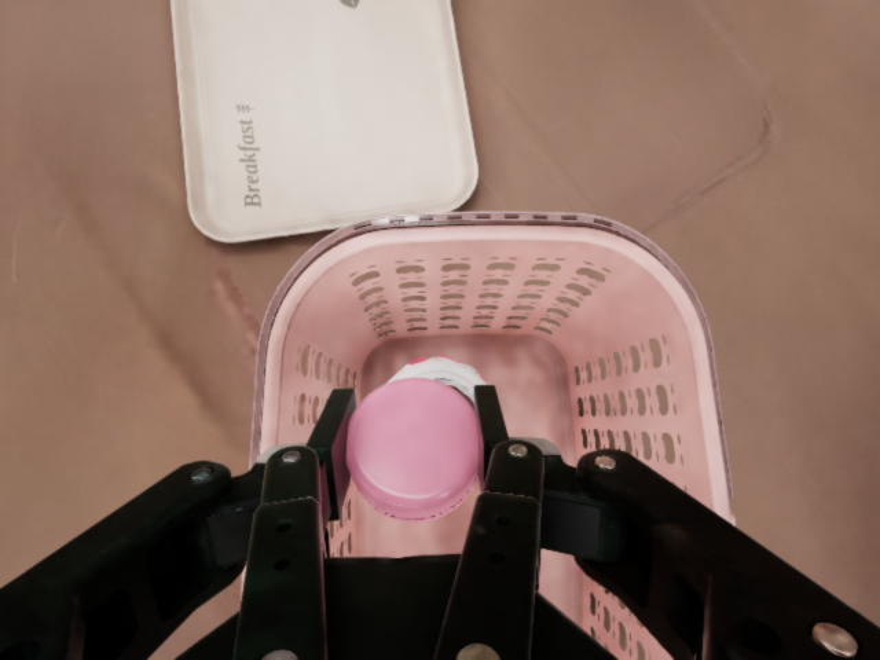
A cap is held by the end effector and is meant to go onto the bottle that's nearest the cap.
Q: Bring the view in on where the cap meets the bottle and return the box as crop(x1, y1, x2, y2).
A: crop(280, 330, 520, 570)
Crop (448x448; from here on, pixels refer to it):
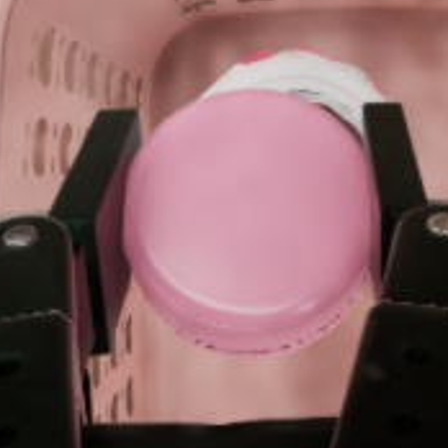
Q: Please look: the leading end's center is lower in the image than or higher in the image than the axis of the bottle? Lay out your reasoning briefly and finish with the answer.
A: Leading end at (253, 233), bottle at (295, 180)
Gap along the axis ≈ 18.4 mm
Pushed straight on, it lands at (257, 223)
Its miss has a component of 42.1 px down in the image
Scale that way ≈ 5.47 px/mm
Offset = 42.1 / 5.47 = 7.7 mm
Answer: Lower
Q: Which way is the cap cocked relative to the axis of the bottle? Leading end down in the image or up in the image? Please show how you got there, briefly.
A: Leading end at (253, 233)
10 mm back along its center line: (249, 212)
If it were straight, that would be at (251, 240)
The difference has a component of 27.1 px up in the image
At about 6.51 px/mm, that's 27.1 / 6.51 = 4.2 mm
Its back end leans asin(4.2 / 10) = 25° that way, so its leading end points down in the image
Answer: Down
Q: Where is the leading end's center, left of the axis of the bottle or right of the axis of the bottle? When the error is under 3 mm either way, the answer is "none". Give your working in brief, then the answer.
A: Leading end at (253, 233), bottle at (295, 180)
Gap along the axis ≈ 18.4 mm
Pushed straight on, it lands at (257, 223)
Its miss has a component of 37.2 px left
Scale that way ≈ 5.4 px/mm
Offset = 37.2 / 5.4 = 6.9 mm
Answer: Left
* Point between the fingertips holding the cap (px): (254, 155)
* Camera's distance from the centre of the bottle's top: 18.3 cm
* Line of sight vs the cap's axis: 19°
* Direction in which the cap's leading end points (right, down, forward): [0.02, 0.54, 0.84]
